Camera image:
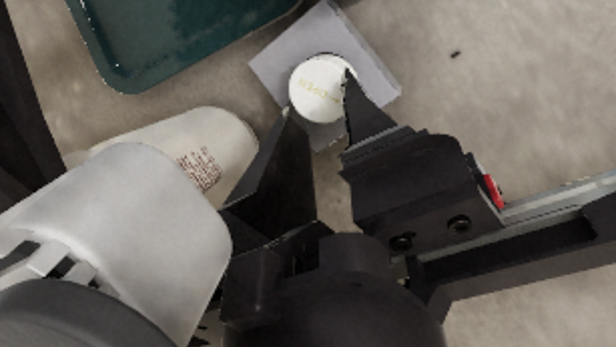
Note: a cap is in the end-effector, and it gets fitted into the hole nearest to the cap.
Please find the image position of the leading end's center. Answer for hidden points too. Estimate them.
(328, 85)
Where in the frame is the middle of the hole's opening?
(325, 82)
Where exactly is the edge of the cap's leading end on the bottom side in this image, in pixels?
(328, 114)
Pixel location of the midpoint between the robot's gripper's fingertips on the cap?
(326, 92)
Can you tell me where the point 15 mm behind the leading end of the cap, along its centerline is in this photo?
(318, 92)
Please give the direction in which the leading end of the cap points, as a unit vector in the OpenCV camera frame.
[0.35, -0.20, 0.91]
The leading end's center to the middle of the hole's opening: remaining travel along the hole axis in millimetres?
Unclear when looking along the axis: roughly 4 to 24 mm. A side view would settle it.
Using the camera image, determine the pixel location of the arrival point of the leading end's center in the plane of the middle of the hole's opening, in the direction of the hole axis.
(332, 82)
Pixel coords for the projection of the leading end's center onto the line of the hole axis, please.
(321, 85)
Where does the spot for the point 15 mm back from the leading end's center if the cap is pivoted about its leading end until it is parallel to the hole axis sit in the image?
(321, 89)
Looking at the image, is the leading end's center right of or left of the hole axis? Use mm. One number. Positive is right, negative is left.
+3.2
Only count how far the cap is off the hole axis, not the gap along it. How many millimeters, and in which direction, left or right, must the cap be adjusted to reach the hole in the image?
3.2 mm, left
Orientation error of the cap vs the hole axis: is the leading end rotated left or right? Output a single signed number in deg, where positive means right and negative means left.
+5
